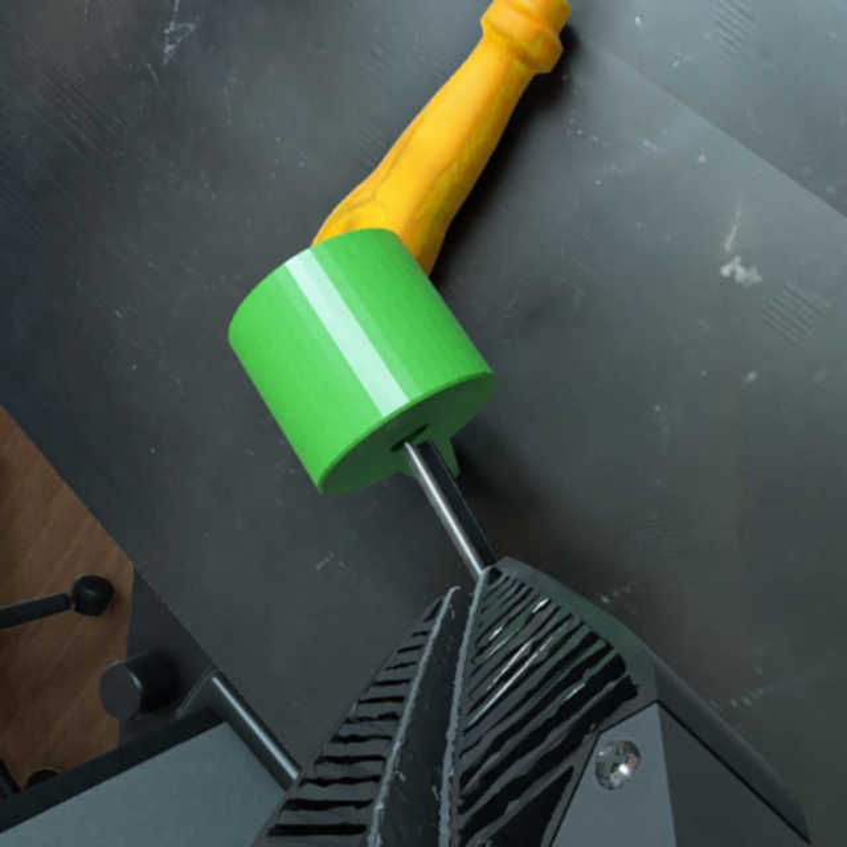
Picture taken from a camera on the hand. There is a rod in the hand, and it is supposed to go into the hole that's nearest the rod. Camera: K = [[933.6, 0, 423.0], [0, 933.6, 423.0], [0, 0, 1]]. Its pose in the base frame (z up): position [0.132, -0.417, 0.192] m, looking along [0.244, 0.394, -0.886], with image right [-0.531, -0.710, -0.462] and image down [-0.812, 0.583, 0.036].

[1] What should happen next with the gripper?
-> Tilt the rod's back end 3° right, pivoting on its leading end. Move the rod 9.2 mm away from the camera. Then slide it straight in.
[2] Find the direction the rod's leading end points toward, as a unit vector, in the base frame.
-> [1.00, -0.05, -0.02]
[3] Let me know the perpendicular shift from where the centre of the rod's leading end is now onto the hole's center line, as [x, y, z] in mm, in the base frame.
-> [0.0, 4.2, -8.2]
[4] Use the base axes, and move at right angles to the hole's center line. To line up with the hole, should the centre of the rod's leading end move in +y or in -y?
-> +y
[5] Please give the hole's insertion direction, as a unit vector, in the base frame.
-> [1.00, 0.00, 0.00]
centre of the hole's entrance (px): [410, 438]
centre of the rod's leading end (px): [413, 439]
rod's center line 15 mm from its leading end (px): [459, 520]
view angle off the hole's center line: 76°
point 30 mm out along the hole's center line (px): [508, 589]
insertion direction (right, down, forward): [-0.53, -0.81, 0.24]
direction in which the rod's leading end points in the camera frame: [-0.48, -0.84, 0.24]
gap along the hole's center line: 2.6 mm
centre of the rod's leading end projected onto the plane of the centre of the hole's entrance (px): [404, 426]
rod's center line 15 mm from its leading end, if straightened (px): [464, 517]
